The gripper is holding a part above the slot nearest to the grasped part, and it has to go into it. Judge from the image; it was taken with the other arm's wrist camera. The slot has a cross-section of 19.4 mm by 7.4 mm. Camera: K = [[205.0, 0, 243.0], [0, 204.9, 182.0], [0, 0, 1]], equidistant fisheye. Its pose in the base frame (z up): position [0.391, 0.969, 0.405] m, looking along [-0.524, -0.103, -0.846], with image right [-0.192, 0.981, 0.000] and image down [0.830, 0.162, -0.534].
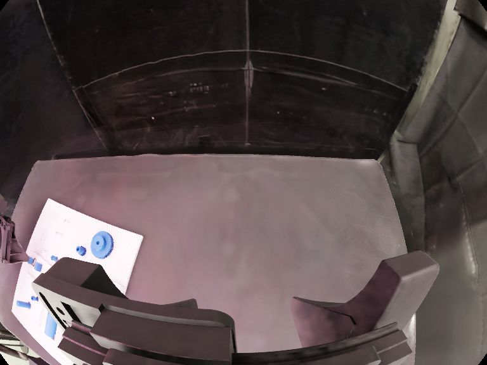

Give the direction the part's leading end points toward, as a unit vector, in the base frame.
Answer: [0.13, 0.00, -0.99]

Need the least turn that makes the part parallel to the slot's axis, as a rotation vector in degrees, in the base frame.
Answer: [0, 8, 0]

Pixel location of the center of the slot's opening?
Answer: [34, 262]

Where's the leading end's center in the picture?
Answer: [32, 261]

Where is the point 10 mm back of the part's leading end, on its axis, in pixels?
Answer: [29, 260]

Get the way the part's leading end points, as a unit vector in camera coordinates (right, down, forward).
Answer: [-0.02, 0.64, 0.77]

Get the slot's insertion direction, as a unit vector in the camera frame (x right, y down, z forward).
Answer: [0.00, 0.53, 0.85]

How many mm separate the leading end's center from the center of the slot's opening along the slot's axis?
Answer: Can't tell exactly at this size: about 0 to 37 mm. A closer look would settle it.

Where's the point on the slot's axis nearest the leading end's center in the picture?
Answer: [33, 261]

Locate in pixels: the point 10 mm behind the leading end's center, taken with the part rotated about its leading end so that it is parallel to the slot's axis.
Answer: [29, 260]

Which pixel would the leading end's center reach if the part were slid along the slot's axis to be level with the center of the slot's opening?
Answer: [33, 262]
